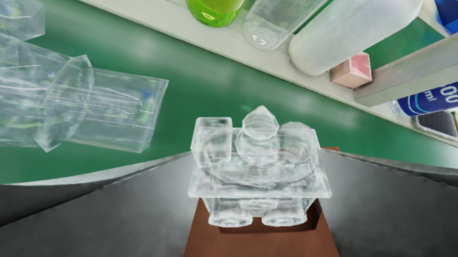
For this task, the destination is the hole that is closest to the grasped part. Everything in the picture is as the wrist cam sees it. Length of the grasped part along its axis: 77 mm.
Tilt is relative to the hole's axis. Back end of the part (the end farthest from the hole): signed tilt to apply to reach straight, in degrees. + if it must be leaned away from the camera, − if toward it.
10°
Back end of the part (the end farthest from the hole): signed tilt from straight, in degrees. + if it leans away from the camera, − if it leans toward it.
-10°
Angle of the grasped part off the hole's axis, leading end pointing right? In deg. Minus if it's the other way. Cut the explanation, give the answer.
-3
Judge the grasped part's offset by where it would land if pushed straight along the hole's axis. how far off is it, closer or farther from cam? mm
farther, 0.9 mm
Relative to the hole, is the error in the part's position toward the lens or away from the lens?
Away from the lens
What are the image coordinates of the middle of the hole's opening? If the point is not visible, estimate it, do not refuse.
(266, 199)
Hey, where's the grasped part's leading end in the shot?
(256, 195)
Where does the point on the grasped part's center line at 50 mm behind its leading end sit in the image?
(256, 152)
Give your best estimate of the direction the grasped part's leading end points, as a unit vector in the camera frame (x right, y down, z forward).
[0.01, 0.70, 0.71]
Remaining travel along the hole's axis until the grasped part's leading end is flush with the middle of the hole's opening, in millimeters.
3.8 mm
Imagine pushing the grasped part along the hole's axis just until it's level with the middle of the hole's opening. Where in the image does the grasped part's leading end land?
(256, 198)
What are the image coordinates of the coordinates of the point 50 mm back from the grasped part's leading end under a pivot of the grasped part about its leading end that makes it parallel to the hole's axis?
(250, 135)
